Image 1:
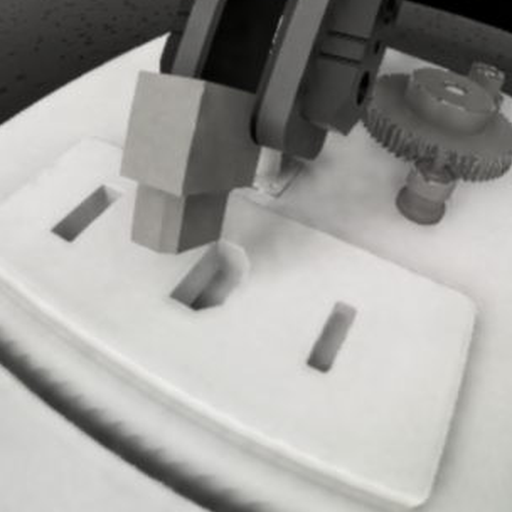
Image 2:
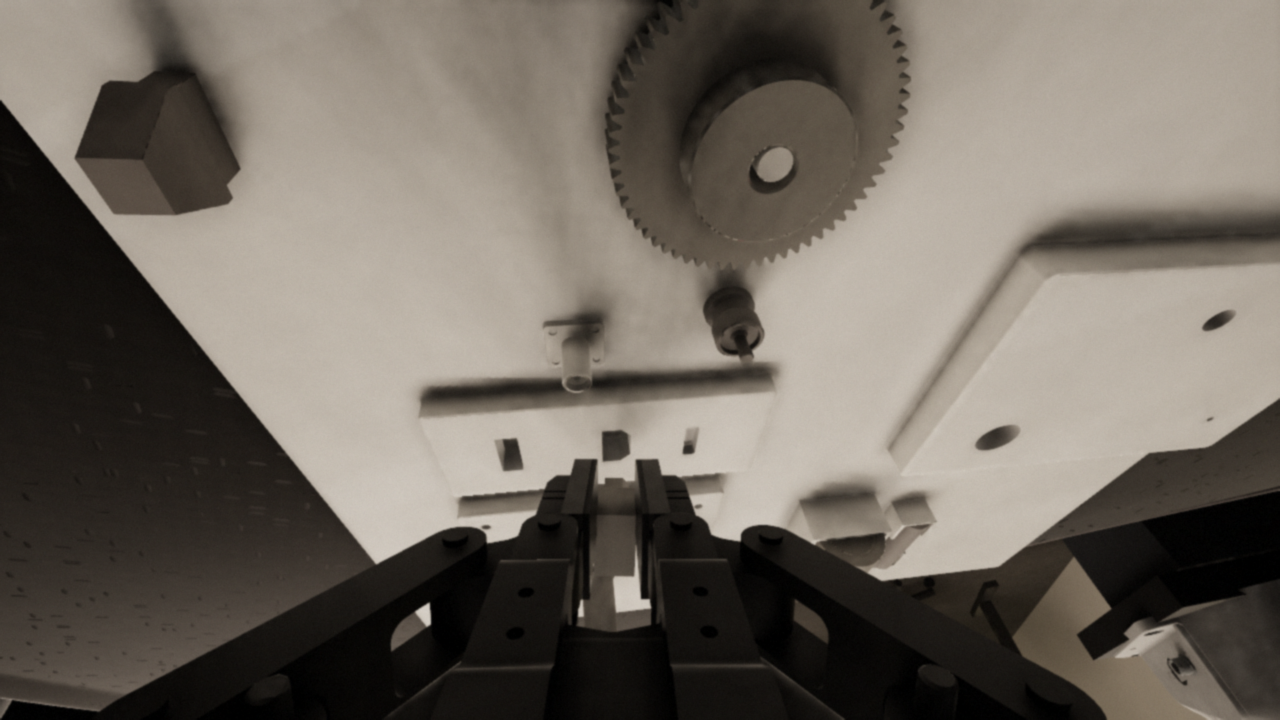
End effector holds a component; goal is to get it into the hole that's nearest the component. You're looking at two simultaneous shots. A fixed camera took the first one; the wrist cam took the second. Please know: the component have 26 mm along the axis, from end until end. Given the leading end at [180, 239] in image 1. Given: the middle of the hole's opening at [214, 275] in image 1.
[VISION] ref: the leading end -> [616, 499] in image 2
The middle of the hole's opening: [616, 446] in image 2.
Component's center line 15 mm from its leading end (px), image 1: [196, 151]
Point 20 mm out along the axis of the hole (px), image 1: [212, 202]
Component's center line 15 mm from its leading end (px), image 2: [615, 525]
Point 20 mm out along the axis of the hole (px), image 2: [622, 496]
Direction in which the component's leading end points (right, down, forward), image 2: [-0.03, -0.28, 0.96]
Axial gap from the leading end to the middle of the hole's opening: 16.7 mm
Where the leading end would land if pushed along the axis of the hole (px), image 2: [612, 458]
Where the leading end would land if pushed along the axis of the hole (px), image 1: [187, 296]

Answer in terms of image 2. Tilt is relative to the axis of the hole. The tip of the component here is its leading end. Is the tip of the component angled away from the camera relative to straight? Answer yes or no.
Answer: yes

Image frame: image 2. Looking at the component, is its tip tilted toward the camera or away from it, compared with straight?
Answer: away

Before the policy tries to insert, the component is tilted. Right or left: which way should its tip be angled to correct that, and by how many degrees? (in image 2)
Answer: Left, 4 degrees

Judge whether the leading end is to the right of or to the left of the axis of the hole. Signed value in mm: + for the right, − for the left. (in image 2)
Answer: -2.1

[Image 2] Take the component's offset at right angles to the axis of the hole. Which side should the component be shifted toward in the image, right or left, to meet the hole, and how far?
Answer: Right, 2.1 mm

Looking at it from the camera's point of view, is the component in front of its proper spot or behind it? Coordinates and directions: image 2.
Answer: behind

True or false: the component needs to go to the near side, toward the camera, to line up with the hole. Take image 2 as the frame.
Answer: True
